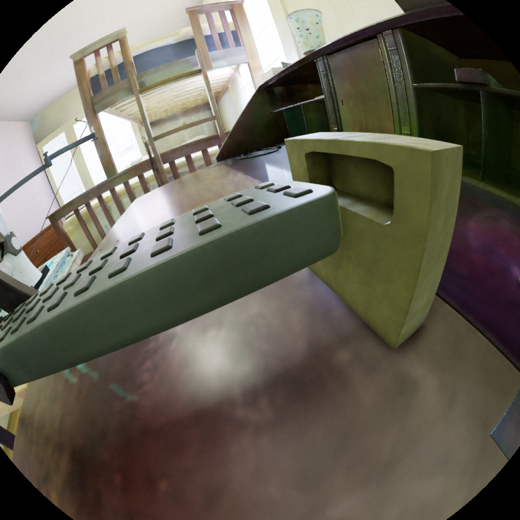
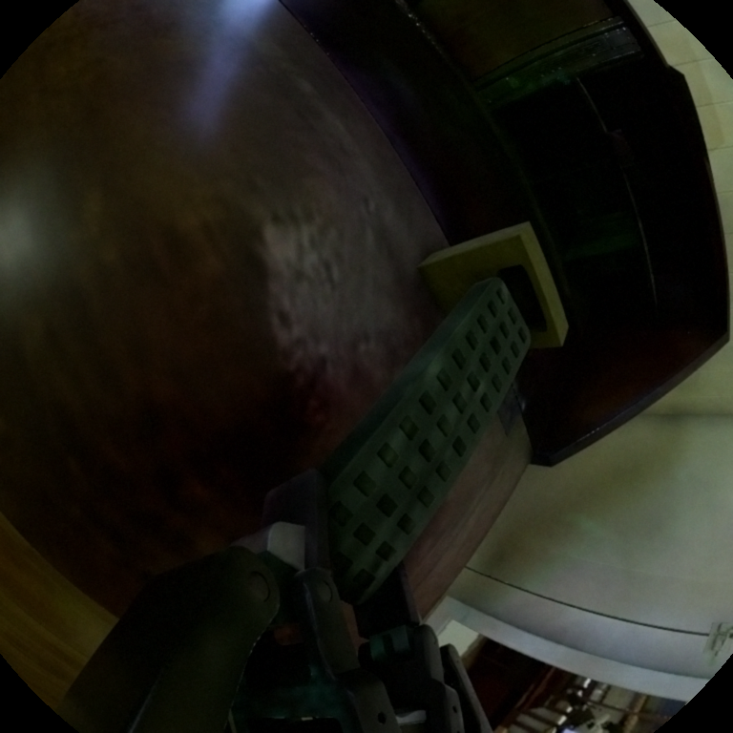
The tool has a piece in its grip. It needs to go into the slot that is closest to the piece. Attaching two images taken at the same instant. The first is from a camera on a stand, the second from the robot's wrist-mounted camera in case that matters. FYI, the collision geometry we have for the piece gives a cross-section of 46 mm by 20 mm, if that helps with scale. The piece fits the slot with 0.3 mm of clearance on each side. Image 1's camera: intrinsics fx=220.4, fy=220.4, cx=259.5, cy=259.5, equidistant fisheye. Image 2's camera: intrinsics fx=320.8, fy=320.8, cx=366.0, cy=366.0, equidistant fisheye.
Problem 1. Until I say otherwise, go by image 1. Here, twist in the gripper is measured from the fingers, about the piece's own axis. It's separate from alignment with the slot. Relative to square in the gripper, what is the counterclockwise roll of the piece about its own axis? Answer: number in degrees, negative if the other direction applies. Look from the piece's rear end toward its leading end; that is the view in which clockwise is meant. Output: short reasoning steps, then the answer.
Across its leading end, its midline runs from (303, 180) to (313, 226)
Square in the fingers, that would run from (305, 181) to (311, 225)
So it's rolled about 7° counterclockwise
Final answer: 7
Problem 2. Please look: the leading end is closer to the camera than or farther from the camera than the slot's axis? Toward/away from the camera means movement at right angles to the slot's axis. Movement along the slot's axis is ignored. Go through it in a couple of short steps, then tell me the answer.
Image 1: leading end at (308, 204), slot at (342, 181)
Image 2: leading end at (505, 309), slot at (522, 301)
Let g be the gap along the axis, d the offset away from image 1's camera, and s the offset downward in image 1
s ≈ 3.9 mm
In image 1 it looks 14.1 mm out along the axis: 0.79 g + 0.62 d - 0.02 s = 14.1
In image 2 it looks -6.8 mm across the axis (right is positive): -0.93 d - 0.37 s = -6.8
Solving: g = 13.4 mm, d = 5.8 mm
Final answer: farther
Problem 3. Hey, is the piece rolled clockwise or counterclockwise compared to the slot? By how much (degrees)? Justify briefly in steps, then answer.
Across its leading end, its midline runs from (303, 180) to (313, 226)
Matched to the slot, that would run from (305, 181) to (312, 225)
So it's rolled about 6° counterclockwise
Final answer: counterclockwise, 6°
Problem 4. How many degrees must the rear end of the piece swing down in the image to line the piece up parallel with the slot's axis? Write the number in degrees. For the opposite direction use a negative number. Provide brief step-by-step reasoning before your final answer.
Leading end at (308, 204)
50 mm back along its center line: (174, 259)
If it were straight, that would be at (173, 258)
The difference has a component of 1.0 px down in the image
At about 3.11 px/mm, that's 1.0 / 3.11 = 0.3 mm
Its rear end leans asin(0.3 / 50) = 0° that way
Final answer: 0
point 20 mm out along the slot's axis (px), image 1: (296, 196)
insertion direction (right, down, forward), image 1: [0.90, -0.39, 0.18]
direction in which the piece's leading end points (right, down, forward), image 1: [0.90, -0.40, 0.18]
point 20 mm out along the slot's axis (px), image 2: (512, 319)
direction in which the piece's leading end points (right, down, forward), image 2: [0.61, -0.65, 0.46]
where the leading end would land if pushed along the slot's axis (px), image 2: (512, 297)
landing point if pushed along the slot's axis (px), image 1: (337, 194)
